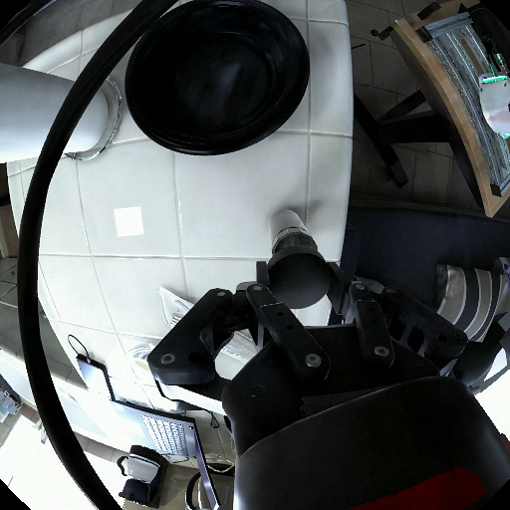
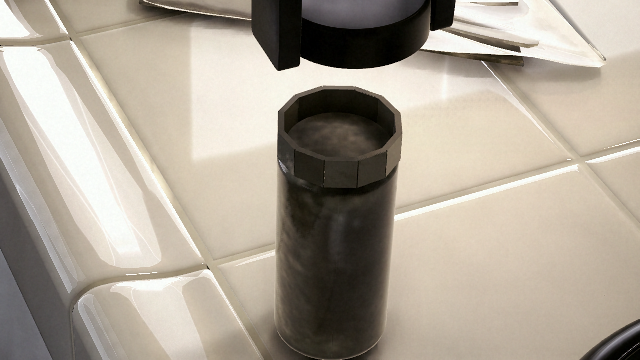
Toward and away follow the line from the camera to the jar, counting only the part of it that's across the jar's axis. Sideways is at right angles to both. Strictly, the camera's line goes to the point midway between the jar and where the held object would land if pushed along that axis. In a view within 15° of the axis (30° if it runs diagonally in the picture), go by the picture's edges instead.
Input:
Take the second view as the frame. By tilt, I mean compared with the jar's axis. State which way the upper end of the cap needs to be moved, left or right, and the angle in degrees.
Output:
Right, 3 degrees
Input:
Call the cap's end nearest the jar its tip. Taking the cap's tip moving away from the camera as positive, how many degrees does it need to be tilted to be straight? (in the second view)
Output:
3°
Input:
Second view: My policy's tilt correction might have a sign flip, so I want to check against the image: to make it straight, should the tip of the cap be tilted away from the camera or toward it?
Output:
The tip should be tilted away from the camera.
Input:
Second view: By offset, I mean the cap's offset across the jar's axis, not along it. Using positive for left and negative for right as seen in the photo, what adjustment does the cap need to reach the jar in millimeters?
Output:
+2.7 mm
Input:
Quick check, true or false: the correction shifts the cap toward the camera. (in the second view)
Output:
True
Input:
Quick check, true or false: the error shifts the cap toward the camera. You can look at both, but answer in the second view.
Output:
False
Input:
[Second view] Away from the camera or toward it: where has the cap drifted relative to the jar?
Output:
Away from it
